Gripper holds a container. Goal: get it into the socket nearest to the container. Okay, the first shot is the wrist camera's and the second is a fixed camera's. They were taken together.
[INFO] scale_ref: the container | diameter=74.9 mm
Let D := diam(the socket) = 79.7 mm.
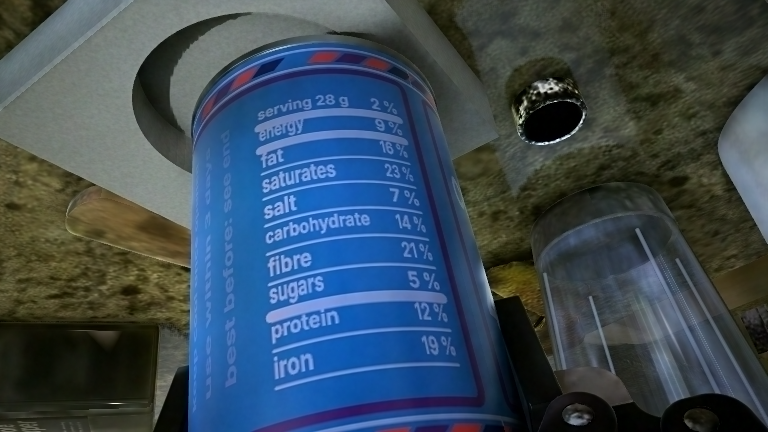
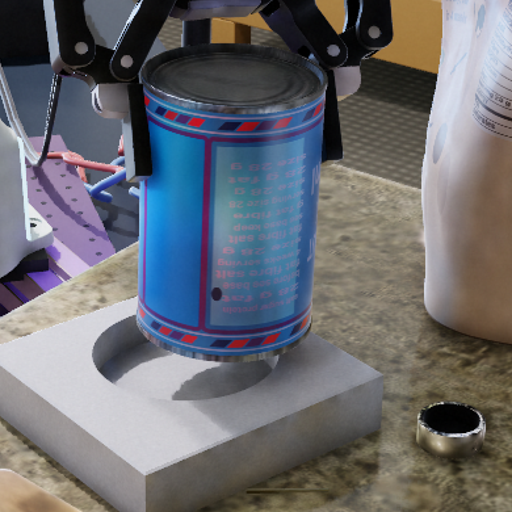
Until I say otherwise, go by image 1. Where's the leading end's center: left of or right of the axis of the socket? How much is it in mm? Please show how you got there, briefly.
Leading end at (318, 132), socket at (264, 114)
Gap along the axis ≈ 12.9 mm
Pushed straight in, it lands at (315, 102)
Its miss has a component of 51.2 px right
Scale that way ≈ 3.14 px/mm
Offset = 51.2 / 3.14 = 16.3 mm
=> Right, 16.3 mm
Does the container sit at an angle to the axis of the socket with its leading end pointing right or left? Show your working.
Leading end at (318, 132)
50 mm back along its center line: (337, 272)
If it were straight, that would be at (331, 275)
The difference has a component of 6.1 px right
At about 3.8 px/mm, that's 6.1 / 3.8 = 1.6 mm
Its rear end leans asin(1.6 / 50) = 2° that way, so its leading end points left
=> Left
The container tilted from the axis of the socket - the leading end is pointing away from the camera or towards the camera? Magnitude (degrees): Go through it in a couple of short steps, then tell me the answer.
If it were straight, the container would be seen about 48° from end-on
It's seen about 47° from end-on
Its rear end leans 48 - 47 = 1° towards the camera, so its leading end points away from the camera
=> Away, 1°
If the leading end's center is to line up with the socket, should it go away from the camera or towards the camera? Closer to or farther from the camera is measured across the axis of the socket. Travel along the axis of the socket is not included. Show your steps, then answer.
Image 1: leading end at (318, 132), socket at (264, 114)
Image 2: leading end at (224, 319), socket at (185, 351)
Let g be the gap along the axis, d the offset away from image 1's camera, and s the offset to the right in image 1
s ≈ 16.3 mm
In image 1 it looks 5.4 mm out along the axis: 0.73 g + 0.69 d - 0.04 s = 5.4
In image 2 it looks 13.4 mm out along the axis: 0.87 g - 0.5 d - 0.02 s = 13.4
Solving: g = 12.9 mm, d = -4.9 mm
=> Away
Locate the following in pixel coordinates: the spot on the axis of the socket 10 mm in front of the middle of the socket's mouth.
(265, 138)
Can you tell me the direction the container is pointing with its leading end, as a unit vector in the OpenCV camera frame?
[-0.16, -0.81, 0.56]
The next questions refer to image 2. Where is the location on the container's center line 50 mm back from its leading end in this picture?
(228, 213)
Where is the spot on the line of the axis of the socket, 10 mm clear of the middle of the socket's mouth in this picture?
(185, 331)
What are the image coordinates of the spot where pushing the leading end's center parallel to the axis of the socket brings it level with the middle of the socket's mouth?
(223, 346)
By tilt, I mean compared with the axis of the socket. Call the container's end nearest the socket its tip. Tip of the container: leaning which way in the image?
Left
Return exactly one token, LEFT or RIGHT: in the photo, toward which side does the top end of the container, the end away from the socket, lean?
RIGHT
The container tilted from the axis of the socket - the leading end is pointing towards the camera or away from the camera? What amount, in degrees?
Towards, 1°
